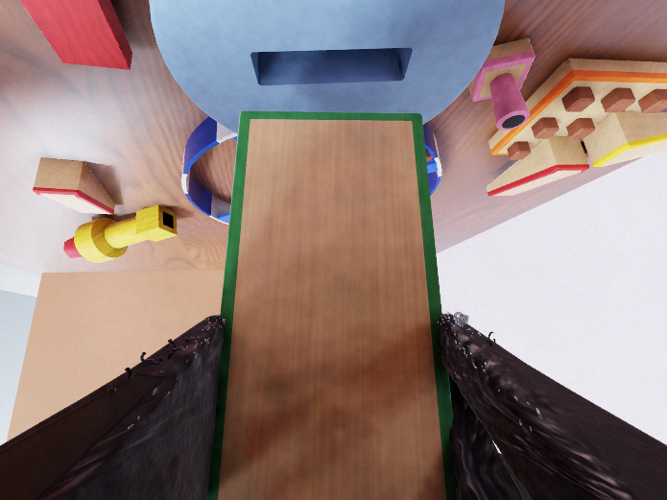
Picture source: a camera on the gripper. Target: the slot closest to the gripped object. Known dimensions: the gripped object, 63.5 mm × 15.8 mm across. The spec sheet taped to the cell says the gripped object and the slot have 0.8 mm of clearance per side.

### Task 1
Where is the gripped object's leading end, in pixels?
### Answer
[331, 124]
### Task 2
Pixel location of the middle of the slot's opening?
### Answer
[332, 67]
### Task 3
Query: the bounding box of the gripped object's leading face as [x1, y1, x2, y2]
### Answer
[239, 108, 422, 137]
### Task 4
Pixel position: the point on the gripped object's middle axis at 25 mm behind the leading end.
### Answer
[331, 185]
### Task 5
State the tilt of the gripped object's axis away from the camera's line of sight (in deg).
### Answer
54 deg
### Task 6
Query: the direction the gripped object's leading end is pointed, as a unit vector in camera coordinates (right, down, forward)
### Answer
[-0.01, -0.95, 0.30]
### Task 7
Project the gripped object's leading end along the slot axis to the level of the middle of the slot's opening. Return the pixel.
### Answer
[325, 54]
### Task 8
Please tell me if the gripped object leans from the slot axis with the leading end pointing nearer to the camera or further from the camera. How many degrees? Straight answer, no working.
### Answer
Nearer, 1 deg
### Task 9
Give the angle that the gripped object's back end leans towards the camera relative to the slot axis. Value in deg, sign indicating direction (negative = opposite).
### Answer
-1
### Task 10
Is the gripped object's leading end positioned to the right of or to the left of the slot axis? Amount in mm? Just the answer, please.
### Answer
Left, 2.3 mm
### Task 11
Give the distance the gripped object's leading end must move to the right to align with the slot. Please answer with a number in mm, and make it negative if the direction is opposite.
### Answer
+2.3
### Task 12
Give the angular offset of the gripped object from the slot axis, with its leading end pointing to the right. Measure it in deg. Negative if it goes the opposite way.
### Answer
+4
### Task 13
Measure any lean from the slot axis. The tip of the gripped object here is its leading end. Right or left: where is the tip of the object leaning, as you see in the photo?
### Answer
right
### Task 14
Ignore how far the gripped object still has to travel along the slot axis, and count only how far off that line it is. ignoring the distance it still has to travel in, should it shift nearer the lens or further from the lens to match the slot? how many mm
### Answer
further from the lens, 6.8 mm
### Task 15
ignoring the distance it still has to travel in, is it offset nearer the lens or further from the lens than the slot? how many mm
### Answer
nearer the lens, 6.8 mm
